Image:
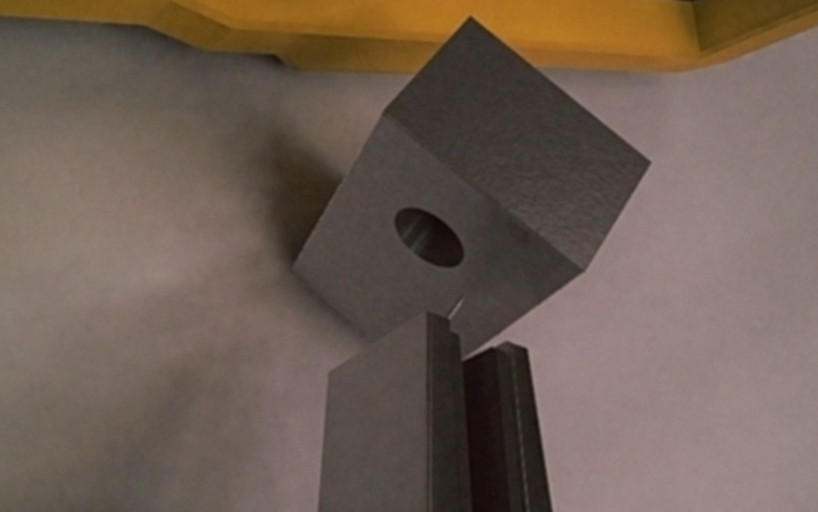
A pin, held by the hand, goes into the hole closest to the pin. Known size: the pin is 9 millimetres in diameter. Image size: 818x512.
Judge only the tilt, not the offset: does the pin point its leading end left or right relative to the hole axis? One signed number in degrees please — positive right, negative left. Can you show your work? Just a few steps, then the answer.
Leading end at (466, 293)
10 mm back along its center line: (432, 339)
If it were straight, that would be at (434, 338)
The difference has a component of 0.8 px left
At about 6.44 px/mm, that's 0.8 / 6.44 = 0.1 mm
Its back end leans asin(0.1 / 10) = 1° that way, so its leading end points right
Answer: 1
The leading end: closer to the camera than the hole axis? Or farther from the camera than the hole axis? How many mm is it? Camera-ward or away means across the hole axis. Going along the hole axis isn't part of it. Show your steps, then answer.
Leading end at (466, 293), hole at (428, 238)
Gap along the axis ≈ 0.4 mm
Pushed straight in, it lands at (467, 291)
Its miss has a component of 19.8 px farther from the camera
Scale that way ≈ 3.34 px/mm
Offset = 19.8 / 3.34 = 5.9 mm
Answer: 5.9 mm farther
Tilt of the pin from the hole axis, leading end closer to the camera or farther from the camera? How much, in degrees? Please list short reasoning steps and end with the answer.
If it were straight, the pin would be seen about 59° from end-on
It's seen about 63° from end-on
Its back end leans 63 - 59 = 4° farther from the camera, so its leading end points closer to the camera
Answer: 4° closer
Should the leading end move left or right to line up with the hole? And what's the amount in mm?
9.9 mm left
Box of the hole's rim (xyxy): [394, 207, 464, 267]
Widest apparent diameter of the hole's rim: 82 px
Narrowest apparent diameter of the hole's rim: 44 px
